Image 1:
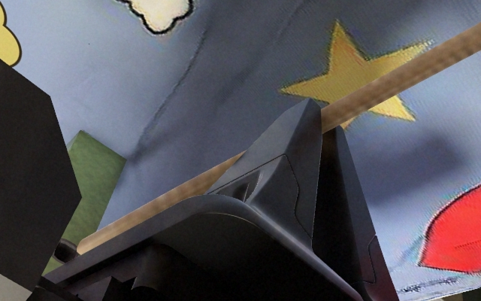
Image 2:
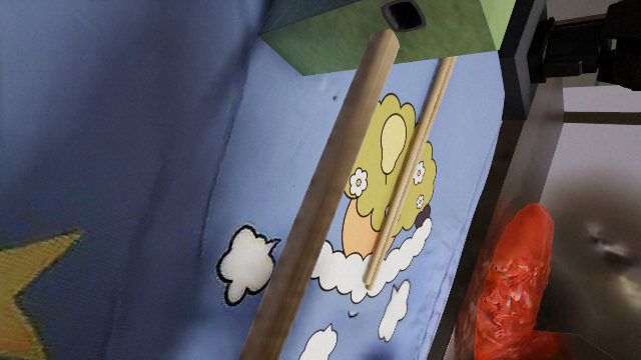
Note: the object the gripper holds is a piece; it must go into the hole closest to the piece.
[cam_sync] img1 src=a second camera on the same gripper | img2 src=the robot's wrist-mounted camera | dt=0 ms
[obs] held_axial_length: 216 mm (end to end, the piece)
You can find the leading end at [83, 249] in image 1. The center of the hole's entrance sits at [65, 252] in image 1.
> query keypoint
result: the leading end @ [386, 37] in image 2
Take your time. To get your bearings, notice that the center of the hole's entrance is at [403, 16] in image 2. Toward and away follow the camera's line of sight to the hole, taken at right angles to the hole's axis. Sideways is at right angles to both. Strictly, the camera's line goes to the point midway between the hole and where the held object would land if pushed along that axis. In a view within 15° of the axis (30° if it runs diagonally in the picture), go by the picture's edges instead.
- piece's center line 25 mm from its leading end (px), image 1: [116, 231]
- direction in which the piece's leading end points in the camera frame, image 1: [-0.67, 0.38, 0.64]
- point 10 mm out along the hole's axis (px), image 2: [390, 48]
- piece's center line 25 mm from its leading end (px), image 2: [353, 121]
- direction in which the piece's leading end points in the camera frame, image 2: [0.36, -0.90, 0.25]
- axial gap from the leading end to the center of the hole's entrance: 10 mm
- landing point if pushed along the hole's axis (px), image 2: [399, 5]
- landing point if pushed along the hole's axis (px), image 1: [72, 257]
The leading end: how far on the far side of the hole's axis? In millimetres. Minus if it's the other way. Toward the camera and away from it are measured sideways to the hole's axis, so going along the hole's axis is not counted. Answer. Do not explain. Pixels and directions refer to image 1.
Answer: 1
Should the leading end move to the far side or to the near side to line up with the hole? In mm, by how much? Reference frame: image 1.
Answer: 1 mm to the near side
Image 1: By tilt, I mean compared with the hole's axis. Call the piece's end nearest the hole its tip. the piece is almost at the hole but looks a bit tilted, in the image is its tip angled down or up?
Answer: its tip is angled up.
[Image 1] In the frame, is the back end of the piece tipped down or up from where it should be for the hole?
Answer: down
